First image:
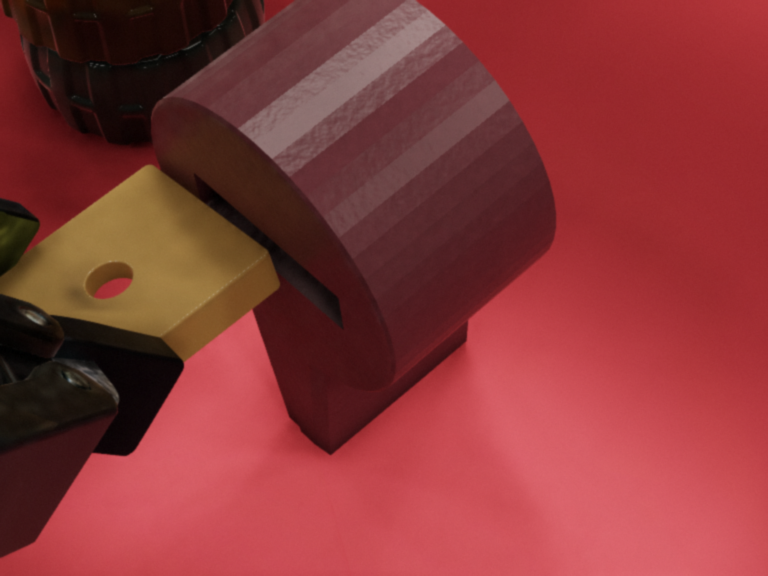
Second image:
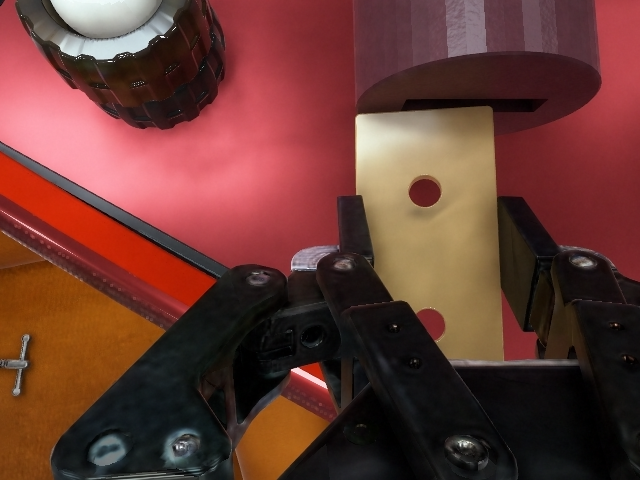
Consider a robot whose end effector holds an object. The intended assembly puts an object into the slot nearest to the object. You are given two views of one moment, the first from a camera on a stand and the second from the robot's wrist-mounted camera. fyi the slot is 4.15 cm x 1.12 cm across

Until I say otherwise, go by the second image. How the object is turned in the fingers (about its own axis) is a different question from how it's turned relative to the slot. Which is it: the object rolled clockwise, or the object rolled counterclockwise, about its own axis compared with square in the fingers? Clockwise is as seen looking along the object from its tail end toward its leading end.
Counterclockwise
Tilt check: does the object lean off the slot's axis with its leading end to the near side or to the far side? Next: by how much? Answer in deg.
0°
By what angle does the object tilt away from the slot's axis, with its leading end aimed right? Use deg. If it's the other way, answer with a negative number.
1
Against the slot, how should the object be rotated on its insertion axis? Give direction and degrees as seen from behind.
Clockwise 12°
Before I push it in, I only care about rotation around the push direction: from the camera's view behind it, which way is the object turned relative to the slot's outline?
Counterclockwise
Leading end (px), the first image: x=215, y=222
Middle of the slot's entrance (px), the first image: x=267, y=250
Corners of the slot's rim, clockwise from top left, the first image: x=193, y=171, x=338, y=297, x=343, y=330, x=201, y=206
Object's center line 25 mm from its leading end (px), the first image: x=114, y=298
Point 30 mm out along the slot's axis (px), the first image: x=146, y=346
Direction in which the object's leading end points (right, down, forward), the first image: [0.74, -0.59, 0.33]
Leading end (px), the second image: x=422, y=114
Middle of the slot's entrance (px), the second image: x=472, y=105
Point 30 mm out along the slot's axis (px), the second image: x=477, y=205
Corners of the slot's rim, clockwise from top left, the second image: x=406, y=99, x=549, y=98, x=533, y=112, x=399, y=112
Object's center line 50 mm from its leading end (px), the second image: x=427, y=280
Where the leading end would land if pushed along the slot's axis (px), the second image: x=422, y=109
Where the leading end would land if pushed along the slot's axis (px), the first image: x=221, y=217
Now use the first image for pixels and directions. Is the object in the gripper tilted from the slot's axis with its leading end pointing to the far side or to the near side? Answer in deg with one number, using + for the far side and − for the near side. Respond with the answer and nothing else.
0
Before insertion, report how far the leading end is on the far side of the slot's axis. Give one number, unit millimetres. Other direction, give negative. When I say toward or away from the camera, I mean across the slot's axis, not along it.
10
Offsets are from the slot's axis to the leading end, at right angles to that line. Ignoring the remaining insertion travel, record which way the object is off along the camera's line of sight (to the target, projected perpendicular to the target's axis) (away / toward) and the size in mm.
Away, 10 mm
